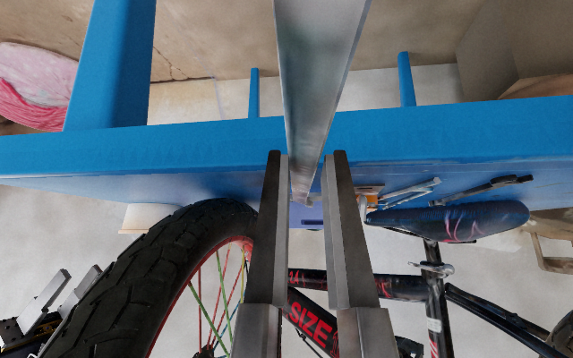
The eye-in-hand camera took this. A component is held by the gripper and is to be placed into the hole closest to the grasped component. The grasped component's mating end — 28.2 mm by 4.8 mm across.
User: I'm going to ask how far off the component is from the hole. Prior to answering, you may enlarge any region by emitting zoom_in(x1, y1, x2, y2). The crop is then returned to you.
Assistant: zoom_in(250, 160, 350, 260)
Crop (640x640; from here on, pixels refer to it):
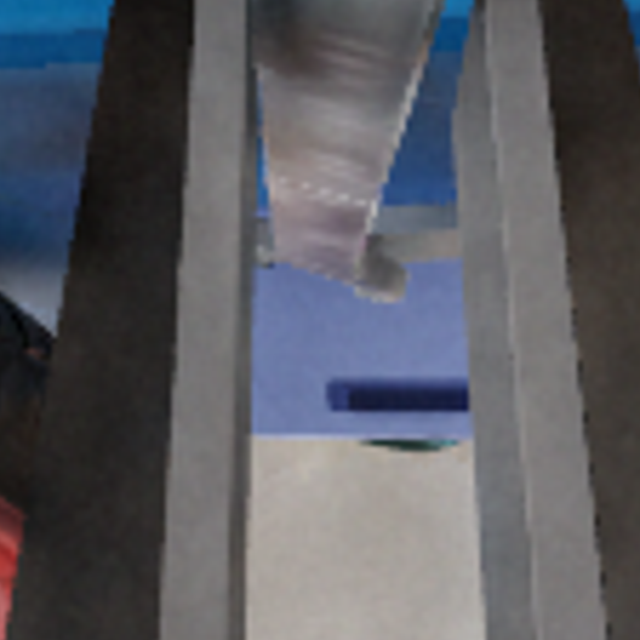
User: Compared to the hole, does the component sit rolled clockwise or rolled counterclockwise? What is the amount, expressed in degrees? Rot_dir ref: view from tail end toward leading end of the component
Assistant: clockwise, 17°
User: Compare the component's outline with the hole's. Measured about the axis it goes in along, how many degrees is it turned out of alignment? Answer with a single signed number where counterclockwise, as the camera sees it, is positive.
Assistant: -17 degrees
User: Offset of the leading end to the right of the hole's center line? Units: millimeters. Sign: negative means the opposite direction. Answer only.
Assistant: -11.4
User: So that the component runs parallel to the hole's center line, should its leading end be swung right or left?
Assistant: right
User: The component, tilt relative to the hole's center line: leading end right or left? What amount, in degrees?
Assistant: left, 8°
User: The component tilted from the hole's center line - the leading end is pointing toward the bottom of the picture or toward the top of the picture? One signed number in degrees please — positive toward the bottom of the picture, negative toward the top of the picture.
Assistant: -1
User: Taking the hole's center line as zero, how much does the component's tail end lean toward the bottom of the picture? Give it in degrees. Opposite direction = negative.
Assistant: +1
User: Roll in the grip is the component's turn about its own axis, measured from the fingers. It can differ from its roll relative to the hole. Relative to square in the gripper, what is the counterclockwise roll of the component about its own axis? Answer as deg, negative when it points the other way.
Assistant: -17
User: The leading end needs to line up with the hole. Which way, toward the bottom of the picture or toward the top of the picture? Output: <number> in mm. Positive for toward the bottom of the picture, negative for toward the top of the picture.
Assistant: +18.2
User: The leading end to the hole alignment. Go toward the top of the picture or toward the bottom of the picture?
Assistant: down
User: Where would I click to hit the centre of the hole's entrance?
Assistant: (405, 395)
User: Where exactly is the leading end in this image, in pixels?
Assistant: (315, 268)
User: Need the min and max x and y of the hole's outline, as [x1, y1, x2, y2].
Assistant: [327, 379, 486, 412]
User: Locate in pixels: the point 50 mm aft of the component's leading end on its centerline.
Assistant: (321, 223)
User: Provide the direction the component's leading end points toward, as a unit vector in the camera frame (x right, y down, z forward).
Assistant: [0.04, 0.22, 0.98]
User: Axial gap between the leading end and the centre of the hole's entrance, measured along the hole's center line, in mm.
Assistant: Hard to tell from nearly end-on: probably 37 to 64 mm. A look from the side would settle it.
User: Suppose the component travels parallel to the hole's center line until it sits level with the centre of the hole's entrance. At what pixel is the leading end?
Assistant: (343, 299)
